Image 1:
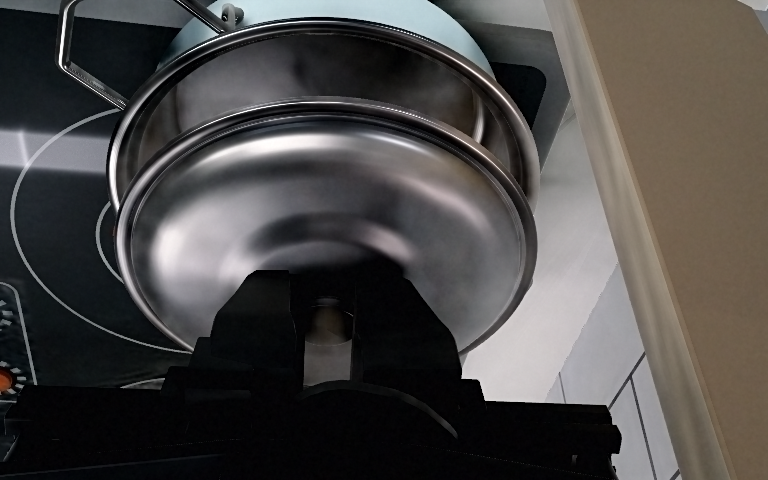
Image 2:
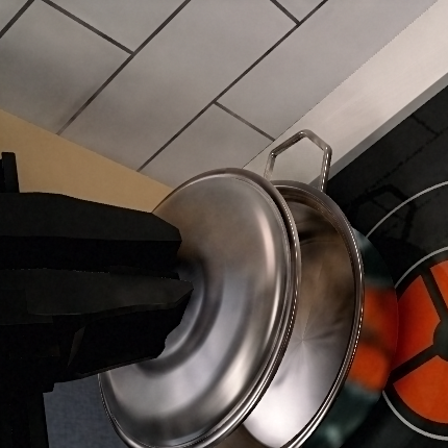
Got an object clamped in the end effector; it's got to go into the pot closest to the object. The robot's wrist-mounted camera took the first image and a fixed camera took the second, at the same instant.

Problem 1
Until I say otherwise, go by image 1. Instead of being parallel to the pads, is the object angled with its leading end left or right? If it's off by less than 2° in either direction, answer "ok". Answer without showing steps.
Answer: ok
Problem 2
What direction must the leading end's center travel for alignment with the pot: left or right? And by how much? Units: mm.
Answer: 0.7 mm left
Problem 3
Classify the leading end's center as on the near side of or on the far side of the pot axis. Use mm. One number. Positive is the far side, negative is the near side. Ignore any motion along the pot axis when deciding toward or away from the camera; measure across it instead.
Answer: -0.9
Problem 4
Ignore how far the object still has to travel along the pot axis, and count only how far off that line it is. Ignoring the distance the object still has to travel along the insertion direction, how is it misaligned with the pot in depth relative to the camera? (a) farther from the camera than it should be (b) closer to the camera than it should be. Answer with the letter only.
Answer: b
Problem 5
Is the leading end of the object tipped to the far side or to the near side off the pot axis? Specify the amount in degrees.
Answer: 1.2° to the far side
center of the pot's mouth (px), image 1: (326, 203)
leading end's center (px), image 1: (328, 262)
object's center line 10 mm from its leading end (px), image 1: (327, 297)
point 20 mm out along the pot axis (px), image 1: (325, 268)
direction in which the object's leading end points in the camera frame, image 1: [-0.02, -0.72, 0.70]
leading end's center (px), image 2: (191, 306)
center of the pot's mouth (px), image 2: (239, 320)
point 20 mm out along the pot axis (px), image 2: (191, 305)
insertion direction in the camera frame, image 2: [0.58, 0.34, 0.74]
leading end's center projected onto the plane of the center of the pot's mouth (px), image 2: (237, 320)
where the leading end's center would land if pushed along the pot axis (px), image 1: (329, 200)
